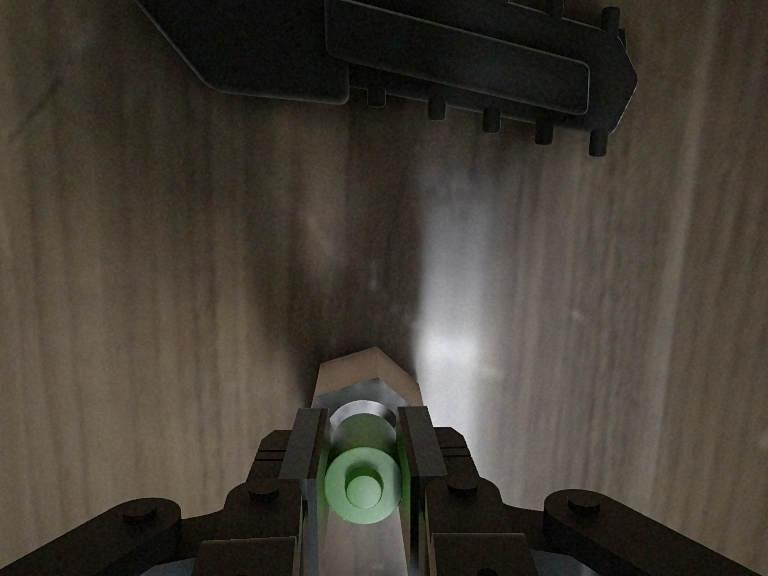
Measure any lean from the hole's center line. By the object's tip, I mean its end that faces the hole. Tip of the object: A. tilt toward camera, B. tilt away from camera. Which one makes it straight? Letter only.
A
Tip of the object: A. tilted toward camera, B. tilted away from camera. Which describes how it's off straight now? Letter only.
B
